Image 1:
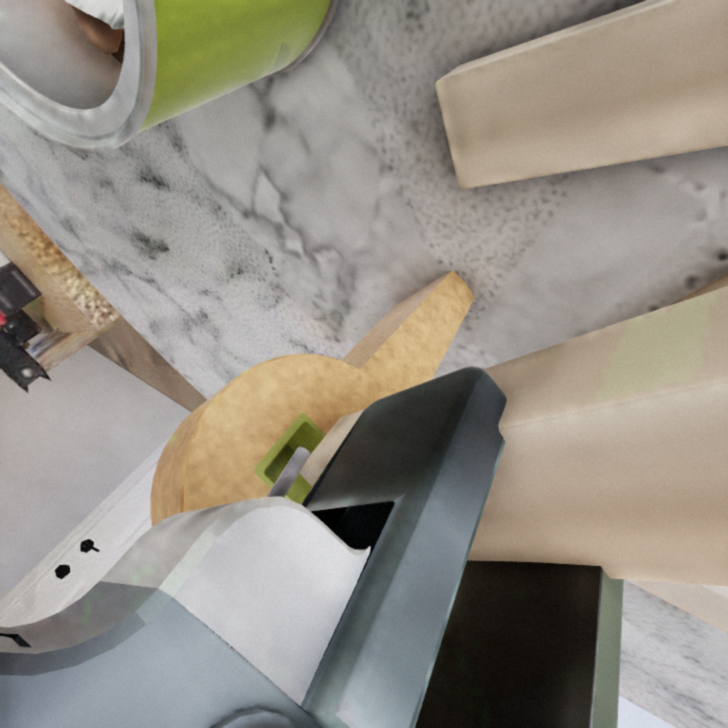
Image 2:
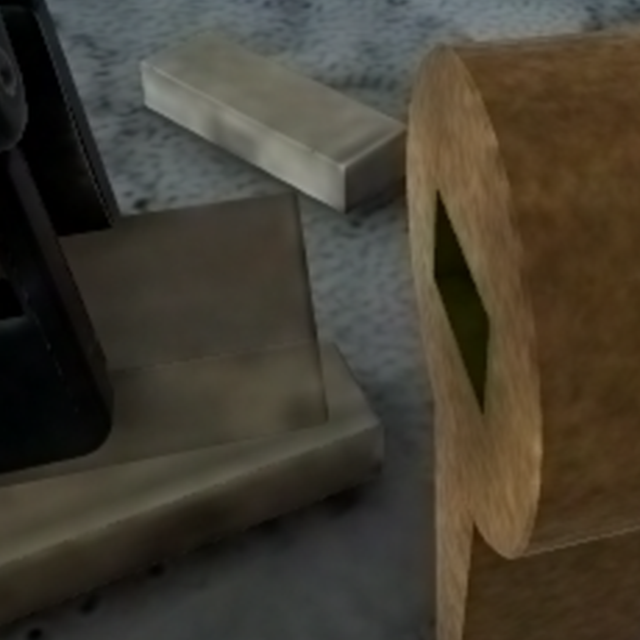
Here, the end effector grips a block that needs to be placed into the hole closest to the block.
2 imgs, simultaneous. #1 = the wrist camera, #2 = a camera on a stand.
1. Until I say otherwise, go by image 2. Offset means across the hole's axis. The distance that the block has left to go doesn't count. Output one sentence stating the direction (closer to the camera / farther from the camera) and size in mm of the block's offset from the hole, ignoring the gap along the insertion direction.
The block is 1.9 mm closer to the camera.
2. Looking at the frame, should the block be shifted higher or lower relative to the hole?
Lower
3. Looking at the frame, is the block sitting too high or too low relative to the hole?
Too high
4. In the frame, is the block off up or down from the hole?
up
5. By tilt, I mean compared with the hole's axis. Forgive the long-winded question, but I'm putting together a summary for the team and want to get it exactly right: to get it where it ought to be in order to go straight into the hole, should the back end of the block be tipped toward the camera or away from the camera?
Toward
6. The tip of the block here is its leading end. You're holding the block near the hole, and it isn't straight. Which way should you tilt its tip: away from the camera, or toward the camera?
away
